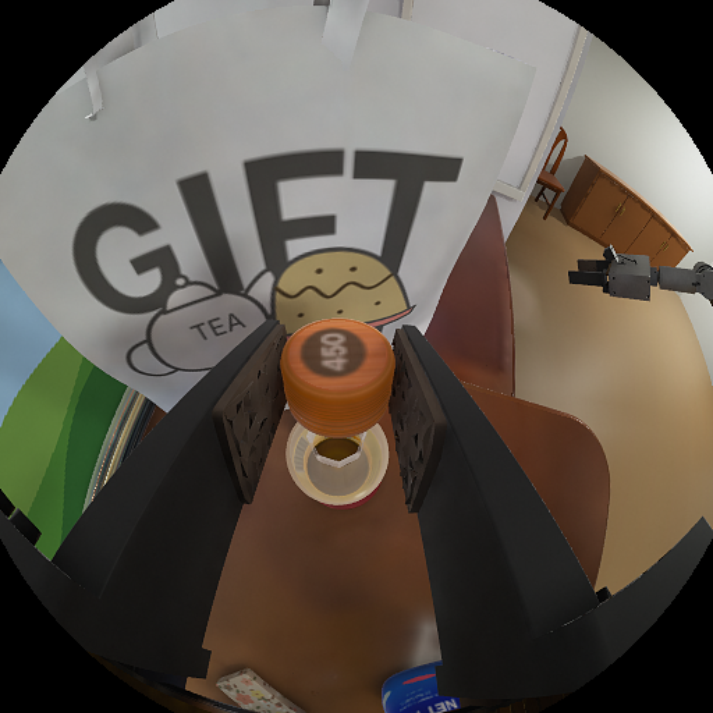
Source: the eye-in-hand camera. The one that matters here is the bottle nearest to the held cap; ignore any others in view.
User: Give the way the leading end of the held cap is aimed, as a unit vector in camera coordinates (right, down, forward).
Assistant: [-0.05, 0.69, 0.72]

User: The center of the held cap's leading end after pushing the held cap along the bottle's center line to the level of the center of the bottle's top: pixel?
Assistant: (338, 424)

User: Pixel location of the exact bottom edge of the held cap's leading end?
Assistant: (336, 438)

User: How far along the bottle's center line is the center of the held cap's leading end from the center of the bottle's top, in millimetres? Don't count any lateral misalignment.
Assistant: Can't tell exactly from nearly end-on: probably 36 to 49 mm. A look from the side would settle it.

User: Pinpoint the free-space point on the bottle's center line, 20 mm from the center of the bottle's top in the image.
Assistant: (336, 424)

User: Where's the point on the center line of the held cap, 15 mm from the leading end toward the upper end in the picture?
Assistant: (337, 360)

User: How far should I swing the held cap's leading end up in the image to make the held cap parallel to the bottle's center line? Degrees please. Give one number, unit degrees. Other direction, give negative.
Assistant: 16

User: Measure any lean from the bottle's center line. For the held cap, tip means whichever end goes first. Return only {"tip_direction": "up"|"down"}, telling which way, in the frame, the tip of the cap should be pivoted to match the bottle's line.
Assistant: {"tip_direction": "up"}

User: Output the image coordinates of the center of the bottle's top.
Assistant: (336, 435)

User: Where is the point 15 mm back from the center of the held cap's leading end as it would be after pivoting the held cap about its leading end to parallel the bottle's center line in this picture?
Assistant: (338, 373)

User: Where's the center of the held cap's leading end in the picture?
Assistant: (338, 393)

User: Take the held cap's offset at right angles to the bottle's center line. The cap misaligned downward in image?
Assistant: No
